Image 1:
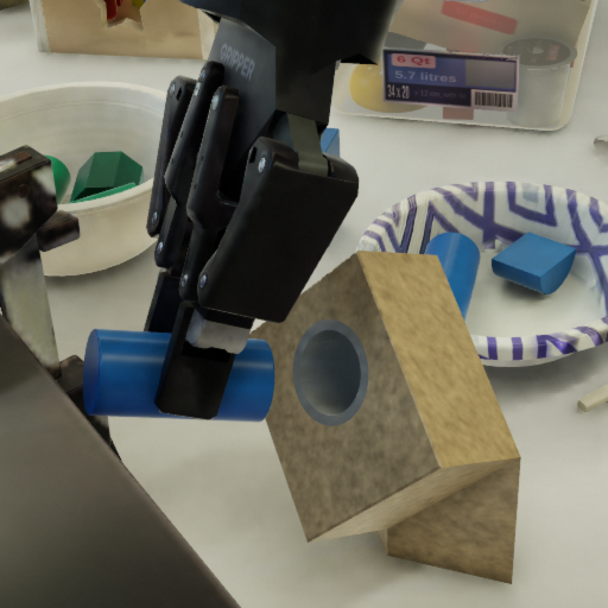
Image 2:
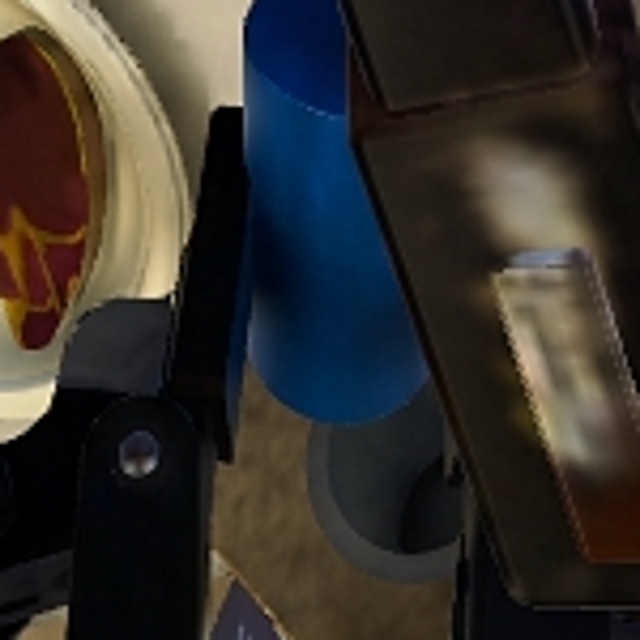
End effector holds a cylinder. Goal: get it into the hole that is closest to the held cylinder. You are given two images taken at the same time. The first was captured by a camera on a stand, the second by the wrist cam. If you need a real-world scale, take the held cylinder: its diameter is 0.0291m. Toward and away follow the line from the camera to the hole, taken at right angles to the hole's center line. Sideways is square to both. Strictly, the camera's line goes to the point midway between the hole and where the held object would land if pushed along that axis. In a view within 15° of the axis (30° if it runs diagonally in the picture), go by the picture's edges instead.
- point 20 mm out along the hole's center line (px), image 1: (290,374)
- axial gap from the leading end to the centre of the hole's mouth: 33.2 mm
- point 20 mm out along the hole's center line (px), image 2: (371,386)

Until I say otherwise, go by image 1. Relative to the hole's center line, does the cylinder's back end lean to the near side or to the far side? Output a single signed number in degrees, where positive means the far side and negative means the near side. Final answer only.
24
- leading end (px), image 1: (261,380)

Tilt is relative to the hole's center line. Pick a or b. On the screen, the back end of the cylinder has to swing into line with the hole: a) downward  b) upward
a

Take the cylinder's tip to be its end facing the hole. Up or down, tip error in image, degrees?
Down 5°
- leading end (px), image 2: (340,330)

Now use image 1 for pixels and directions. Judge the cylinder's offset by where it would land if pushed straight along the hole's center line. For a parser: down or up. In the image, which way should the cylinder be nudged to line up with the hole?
up

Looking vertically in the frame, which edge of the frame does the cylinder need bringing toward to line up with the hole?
The top edge
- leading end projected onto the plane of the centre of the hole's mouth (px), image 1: (328,377)
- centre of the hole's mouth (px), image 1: (329,372)
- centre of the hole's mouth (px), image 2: (414,445)
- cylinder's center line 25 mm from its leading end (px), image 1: (192,377)
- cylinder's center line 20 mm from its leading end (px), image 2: (346,243)
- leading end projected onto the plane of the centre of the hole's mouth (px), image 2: (413,432)
